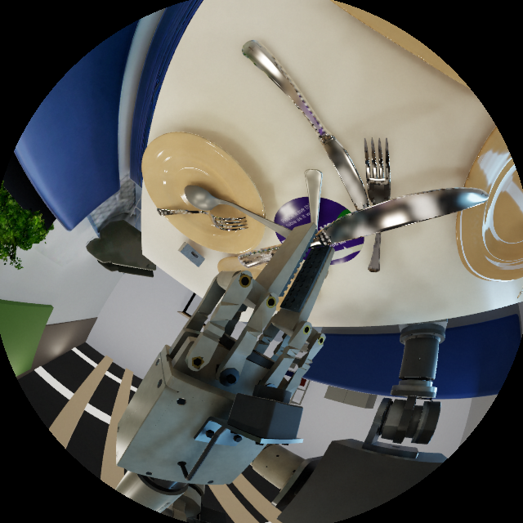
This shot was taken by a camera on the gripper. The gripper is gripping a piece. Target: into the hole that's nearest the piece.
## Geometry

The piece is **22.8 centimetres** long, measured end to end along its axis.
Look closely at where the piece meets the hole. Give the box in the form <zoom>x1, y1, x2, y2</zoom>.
<zoom>150, 180, 300, 330</zoom>
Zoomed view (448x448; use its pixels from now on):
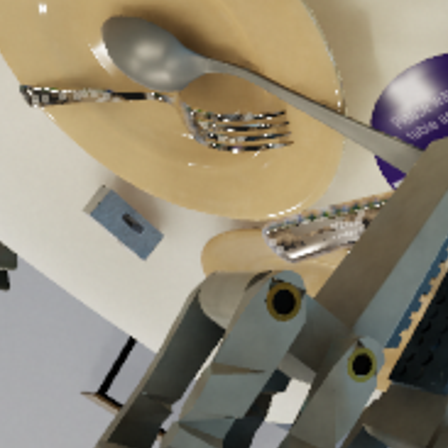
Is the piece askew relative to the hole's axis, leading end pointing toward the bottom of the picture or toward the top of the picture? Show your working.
Leading end at (272, 246)
50 mm back along its center line: (356, 220)
If it were straight, that would be at (347, 265)
The difference has a component of 43.2 px toward the top of the picture
At about 3.16 px/mm, that's 43.2 / 3.16 = 13.7 mm
Its back end leans asin(13.7 / 50) = 16° that way, so its leading end points toward the bottom of the picture
Answer: down
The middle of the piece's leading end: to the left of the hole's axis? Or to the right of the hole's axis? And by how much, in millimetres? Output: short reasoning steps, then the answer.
Leading end at (272, 246), hole at (132, 223)
Gap along the axis ≈ 231.6 mm
Pushed straight in, it lands at (131, 208)
Its miss has a component of 0.7 px left
Scale that way ≈ 1.26 px/mm
Offset = 0.7 / 1.26 = 0.6 mm
Answer: 0.6 mm left
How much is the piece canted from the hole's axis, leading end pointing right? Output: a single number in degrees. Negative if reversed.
-6
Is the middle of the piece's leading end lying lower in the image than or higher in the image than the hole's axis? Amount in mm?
11.6 mm higher
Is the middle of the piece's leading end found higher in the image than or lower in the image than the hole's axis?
higher
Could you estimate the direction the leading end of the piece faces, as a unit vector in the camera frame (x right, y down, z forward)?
[-0.61, 0.16, 0.77]
